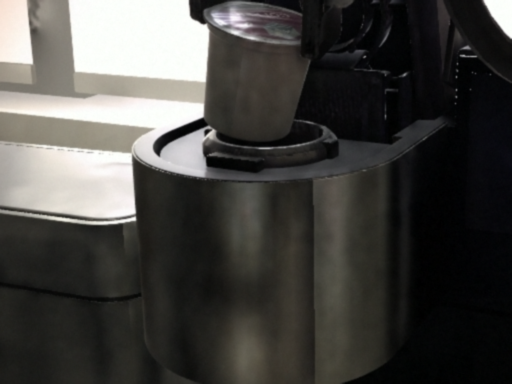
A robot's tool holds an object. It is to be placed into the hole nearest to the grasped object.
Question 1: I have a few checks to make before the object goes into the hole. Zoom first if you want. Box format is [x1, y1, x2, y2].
[100, 0, 370, 270]
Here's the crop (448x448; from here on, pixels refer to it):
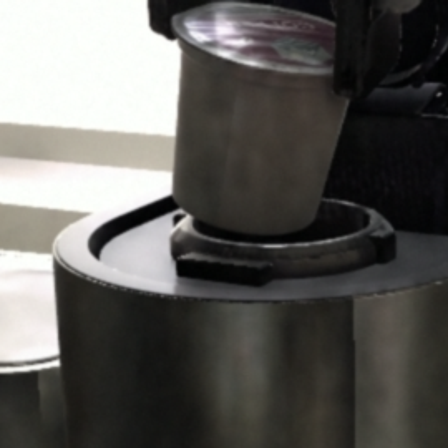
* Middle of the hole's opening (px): (281,220)
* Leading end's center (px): (243,203)
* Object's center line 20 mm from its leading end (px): (256,131)
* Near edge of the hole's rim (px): (283,243)
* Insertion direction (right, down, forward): [0.03, 0.95, 0.31]
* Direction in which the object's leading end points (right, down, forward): [-0.16, 0.87, 0.46]
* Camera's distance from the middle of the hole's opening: 40.5 cm
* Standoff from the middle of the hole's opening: 0.006 m
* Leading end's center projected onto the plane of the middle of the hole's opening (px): (244,225)

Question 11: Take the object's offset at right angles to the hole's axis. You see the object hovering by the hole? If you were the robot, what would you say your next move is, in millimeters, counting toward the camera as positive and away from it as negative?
-4 mm

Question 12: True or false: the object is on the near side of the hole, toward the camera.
True

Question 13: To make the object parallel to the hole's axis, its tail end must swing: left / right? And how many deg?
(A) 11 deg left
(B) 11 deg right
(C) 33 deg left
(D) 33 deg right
A

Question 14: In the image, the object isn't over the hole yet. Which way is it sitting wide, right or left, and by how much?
Left, 10 mm

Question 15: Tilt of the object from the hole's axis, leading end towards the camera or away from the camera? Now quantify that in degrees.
10 deg away

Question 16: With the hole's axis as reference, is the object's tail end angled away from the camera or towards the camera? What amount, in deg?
10 deg towards
